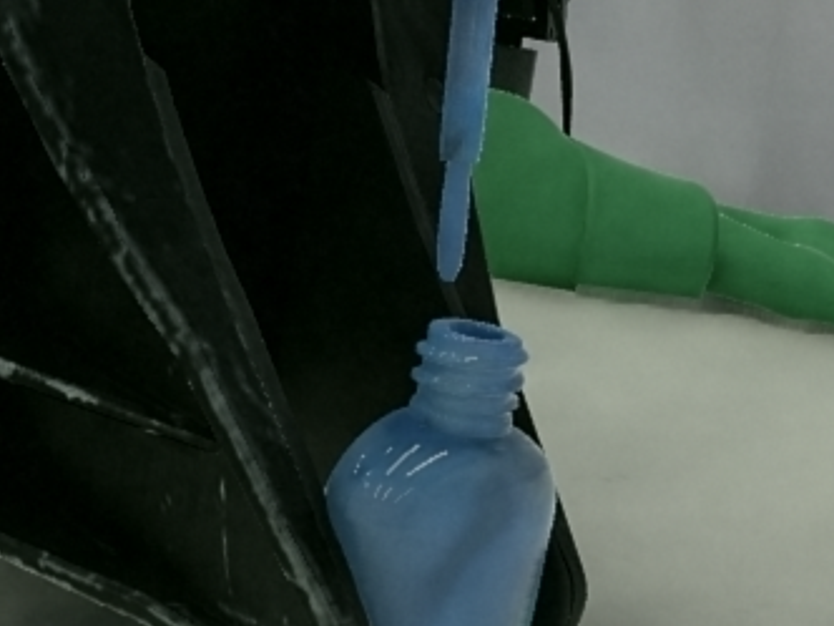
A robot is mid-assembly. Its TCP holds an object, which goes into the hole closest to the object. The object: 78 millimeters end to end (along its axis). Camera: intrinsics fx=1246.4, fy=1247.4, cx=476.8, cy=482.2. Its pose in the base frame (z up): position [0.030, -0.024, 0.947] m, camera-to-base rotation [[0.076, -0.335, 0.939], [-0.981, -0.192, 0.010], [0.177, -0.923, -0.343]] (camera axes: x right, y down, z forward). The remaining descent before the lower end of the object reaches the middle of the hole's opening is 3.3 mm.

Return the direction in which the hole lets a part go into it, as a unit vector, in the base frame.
[0.00, 0.00, -1.00]

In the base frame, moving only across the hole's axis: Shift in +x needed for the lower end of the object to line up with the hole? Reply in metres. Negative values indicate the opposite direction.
-0.0089

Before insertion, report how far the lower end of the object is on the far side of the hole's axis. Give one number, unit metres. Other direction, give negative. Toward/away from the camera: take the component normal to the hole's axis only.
+0.0091

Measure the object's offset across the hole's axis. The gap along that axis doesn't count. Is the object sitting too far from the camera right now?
Yes

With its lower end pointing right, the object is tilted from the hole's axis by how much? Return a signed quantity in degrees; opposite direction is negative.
+4

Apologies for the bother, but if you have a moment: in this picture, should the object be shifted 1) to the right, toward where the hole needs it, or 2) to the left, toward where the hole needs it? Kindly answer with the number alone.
1

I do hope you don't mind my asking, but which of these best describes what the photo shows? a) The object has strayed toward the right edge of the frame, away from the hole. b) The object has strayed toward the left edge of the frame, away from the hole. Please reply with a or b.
b

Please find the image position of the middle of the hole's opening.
(476, 331)

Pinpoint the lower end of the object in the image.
(447, 280)

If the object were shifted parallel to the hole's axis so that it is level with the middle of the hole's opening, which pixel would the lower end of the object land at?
(442, 307)
